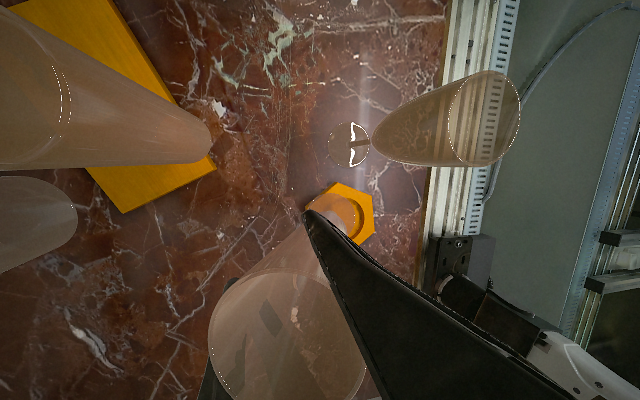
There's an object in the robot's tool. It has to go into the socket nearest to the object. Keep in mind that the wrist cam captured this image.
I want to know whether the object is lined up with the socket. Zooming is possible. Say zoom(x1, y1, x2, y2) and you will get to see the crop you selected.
zoom(260, 50, 610, 400)
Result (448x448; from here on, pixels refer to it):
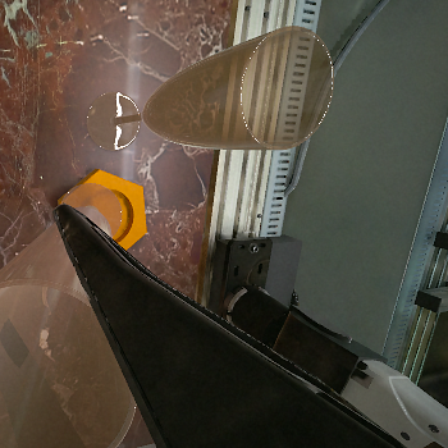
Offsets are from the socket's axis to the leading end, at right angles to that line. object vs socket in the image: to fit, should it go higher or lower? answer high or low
low
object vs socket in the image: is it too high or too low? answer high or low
high
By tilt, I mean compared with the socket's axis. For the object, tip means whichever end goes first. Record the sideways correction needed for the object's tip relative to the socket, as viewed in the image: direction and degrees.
Left, 19°
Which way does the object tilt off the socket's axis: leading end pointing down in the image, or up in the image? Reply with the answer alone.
Down
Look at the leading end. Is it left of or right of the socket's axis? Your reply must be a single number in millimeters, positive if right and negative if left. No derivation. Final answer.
-25.6
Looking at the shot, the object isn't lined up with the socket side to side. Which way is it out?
Left
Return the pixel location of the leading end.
[90, 214]
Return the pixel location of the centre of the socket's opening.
[105, 218]
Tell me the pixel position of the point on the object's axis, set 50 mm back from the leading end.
[87, 222]
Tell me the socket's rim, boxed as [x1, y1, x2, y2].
[76, 188, 133, 247]
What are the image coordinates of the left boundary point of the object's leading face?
[59, 215]
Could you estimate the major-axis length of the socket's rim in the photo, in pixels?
61 px
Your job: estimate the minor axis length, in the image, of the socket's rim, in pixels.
55 px
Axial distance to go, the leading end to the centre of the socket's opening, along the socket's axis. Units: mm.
Can't tell exactly from this far: about 3 to 37 mm. A closer look would settle it.
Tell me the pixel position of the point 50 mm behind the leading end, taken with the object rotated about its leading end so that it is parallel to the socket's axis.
[105, 228]
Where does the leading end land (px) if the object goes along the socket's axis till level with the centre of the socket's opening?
[85, 210]
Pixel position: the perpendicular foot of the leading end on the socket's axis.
[111, 223]
